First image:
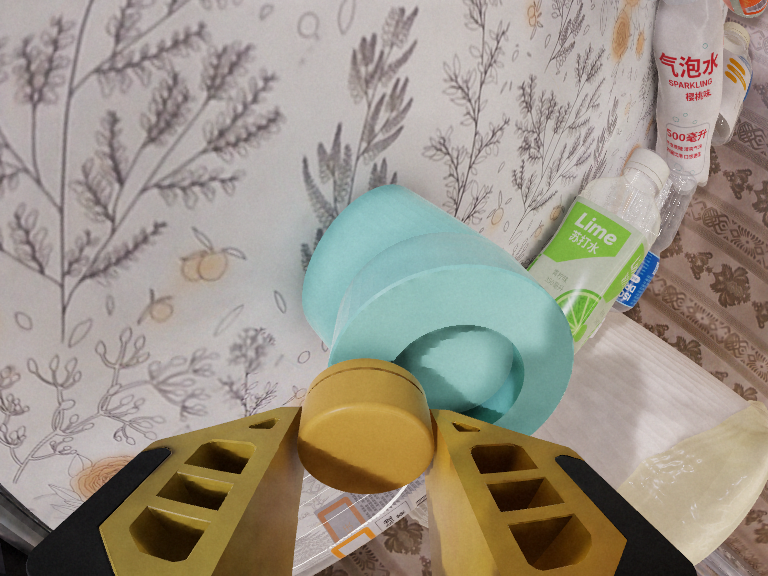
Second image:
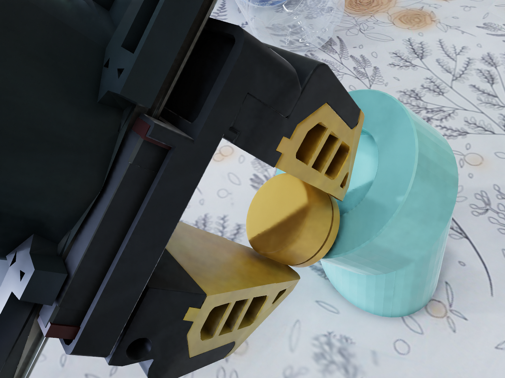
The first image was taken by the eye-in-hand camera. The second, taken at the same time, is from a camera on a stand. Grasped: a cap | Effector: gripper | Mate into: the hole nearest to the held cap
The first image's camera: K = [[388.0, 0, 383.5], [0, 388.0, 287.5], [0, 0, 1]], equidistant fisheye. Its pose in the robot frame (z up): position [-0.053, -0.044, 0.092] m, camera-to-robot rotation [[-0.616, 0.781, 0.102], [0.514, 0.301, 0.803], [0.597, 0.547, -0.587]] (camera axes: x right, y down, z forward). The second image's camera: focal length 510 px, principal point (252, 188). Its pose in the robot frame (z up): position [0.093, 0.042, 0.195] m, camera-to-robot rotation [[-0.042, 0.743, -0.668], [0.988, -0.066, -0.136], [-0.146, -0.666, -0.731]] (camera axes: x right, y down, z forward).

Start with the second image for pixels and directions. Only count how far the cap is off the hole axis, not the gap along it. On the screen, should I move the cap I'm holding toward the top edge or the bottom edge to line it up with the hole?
top
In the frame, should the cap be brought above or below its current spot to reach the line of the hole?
Above
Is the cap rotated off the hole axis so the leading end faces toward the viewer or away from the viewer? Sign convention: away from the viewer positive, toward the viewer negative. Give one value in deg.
0.6
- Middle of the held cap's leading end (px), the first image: (365, 407)
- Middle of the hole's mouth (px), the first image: (456, 387)
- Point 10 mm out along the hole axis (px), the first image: (463, 413)
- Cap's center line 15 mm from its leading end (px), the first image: (365, 452)
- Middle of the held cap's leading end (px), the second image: (306, 226)
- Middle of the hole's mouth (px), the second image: (335, 170)
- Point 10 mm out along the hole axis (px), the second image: (317, 160)
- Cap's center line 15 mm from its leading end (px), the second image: (277, 213)
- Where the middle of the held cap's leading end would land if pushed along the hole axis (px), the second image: (311, 229)
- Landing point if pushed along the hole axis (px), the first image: (365, 399)
